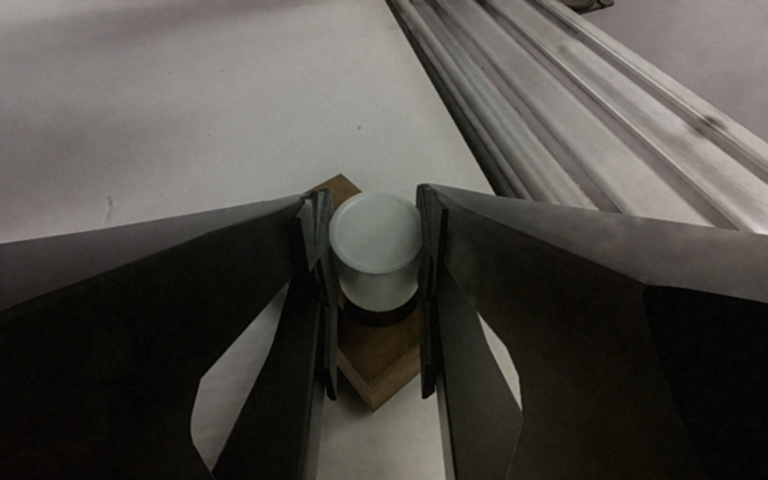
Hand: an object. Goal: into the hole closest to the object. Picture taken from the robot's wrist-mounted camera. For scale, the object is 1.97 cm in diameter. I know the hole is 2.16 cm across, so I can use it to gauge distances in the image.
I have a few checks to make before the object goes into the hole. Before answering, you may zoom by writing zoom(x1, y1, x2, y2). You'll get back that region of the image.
zoom(270, 170, 510, 410)
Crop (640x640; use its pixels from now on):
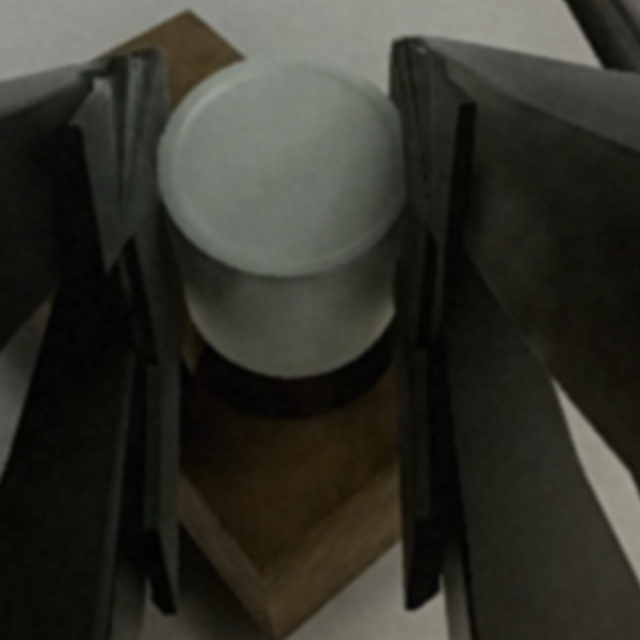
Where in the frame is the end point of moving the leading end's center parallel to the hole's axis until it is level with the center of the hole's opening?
[294, 314]
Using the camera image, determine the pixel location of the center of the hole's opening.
[289, 316]
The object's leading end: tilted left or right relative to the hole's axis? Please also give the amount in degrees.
0°
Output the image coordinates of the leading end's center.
[292, 273]
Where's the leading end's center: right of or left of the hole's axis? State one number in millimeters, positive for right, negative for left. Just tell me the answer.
0.5
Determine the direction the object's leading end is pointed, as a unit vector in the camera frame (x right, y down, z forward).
[0.01, 0.47, 0.88]
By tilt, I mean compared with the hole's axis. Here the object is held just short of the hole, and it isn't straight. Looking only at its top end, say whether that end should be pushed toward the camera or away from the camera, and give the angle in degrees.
Away from the camera, 11°
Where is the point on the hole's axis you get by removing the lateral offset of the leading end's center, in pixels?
[286, 275]
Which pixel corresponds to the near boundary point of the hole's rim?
[296, 419]
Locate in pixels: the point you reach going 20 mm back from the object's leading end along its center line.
[285, 164]
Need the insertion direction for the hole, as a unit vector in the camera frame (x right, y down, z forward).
[0.03, 0.64, 0.77]
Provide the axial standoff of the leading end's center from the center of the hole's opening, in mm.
6.9 mm
